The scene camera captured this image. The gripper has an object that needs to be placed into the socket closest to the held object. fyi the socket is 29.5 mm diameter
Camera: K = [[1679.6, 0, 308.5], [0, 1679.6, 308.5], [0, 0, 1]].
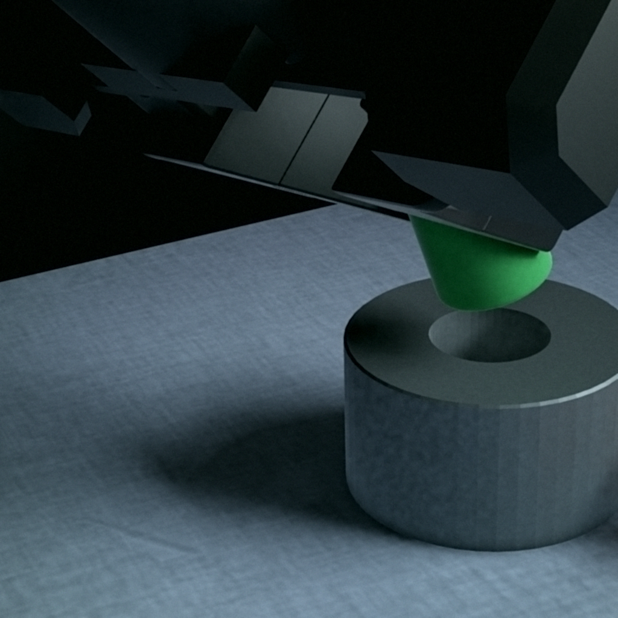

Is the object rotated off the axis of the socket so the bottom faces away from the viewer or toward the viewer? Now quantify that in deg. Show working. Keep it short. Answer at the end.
Bottom at [495, 279]
10 mm back along its center line: [483, 244]
If it were straight, that would be at [496, 240]
The difference has a component of 1.6 px toward the viewer
At about 1.74 px/mm, that's 1.6 / 1.74 = 0.9 mm
Its top leans asin(0.9 / 10) = 5° that way, so its bottom points away from the viewer
=> 5° away

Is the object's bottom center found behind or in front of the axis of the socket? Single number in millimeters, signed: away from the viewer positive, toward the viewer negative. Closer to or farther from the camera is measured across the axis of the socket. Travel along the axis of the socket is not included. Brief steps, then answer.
Bottom at [495, 279], socket at [489, 333]
Gap along the axis ≈ 15.9 mm
Pushed straight in, it lands at [493, 338]
Its miss has a component of 4.7 px toward the viewer
Scale that way ≈ 1.89 px/mm
Offset = 4.7 / 1.89 = 2.5 mm
=> -2.5

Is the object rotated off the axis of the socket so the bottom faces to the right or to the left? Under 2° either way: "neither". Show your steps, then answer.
Bottom at [495, 279]
10 mm back along its center line: [483, 244]
If it were straight, that would be at [496, 240]
The difference has a component of 12.8 px to the left
At about 4.29 px/mm, that's 12.8 / 4.29 = 3.0 mm
Its top leans asin(3.0 / 10) = 17° that way, so its bottom points to the right
=> right
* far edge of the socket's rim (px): [490, 307]
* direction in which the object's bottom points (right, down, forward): [0.33, 0.82, 0.47]
